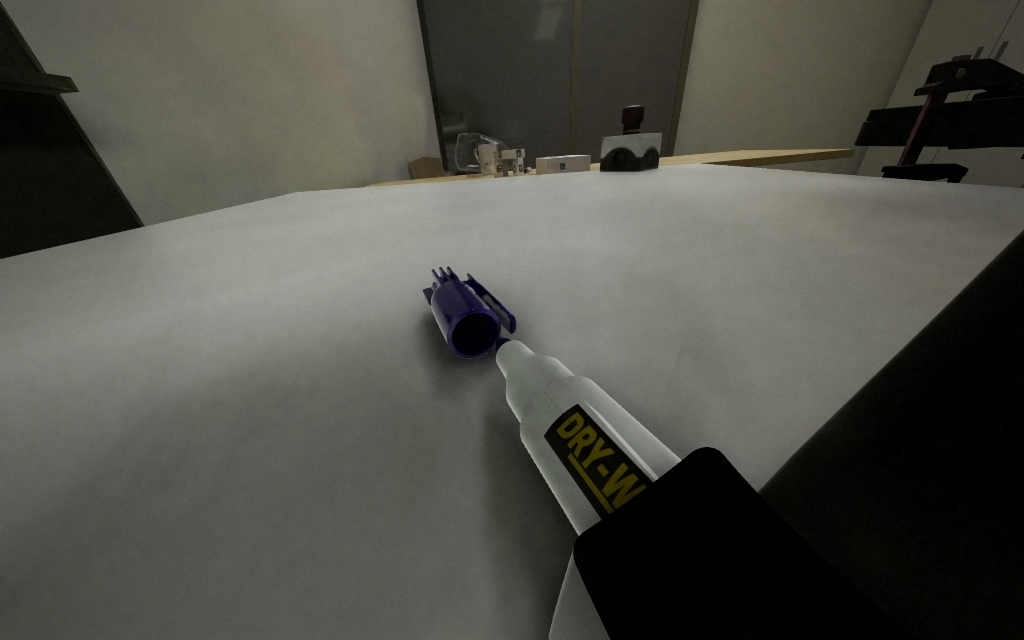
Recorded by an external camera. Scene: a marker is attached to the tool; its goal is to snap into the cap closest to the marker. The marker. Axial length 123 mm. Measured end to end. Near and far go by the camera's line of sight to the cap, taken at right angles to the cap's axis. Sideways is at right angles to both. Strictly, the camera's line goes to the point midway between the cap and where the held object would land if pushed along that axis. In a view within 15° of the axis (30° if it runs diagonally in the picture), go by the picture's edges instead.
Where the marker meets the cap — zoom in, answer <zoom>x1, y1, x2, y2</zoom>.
<zoom>400, 260, 610, 470</zoom>
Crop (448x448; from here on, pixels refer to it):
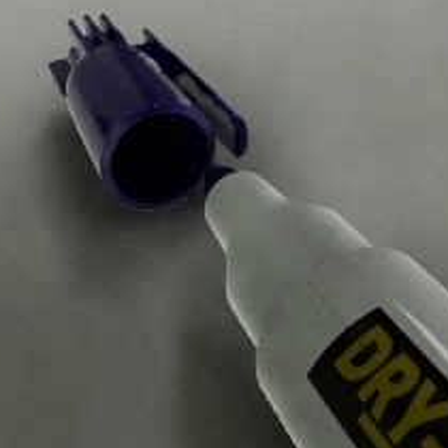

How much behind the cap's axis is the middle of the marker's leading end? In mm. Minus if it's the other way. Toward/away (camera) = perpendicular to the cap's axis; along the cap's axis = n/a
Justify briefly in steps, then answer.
Leading end at (211, 171), cap at (160, 159)
Gap along the axis ≈ 11.2 mm
Pushed straight in, it lands at (177, 128)
Its miss has a component of 15.3 px toward the viewer
Scale that way ≈ 6.54 px/mm
Offset = 15.3 / 6.54 = 2.3 mm
Final answer: -2.3

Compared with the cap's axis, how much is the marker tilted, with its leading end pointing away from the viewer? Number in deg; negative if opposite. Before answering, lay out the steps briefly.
If it were straight, the marker would be seen about 38° from end-on
It's seen about 34° from end-on
Its rear end leans 38 - 34 = 4° toward the viewer, so its leading end points away from the viewer
Final answer: 4
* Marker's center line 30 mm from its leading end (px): (356, 345)
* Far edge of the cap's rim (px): (185, 191)
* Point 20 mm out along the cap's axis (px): (221, 249)
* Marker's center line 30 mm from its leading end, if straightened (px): (360, 362)
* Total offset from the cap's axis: 4.6 mm
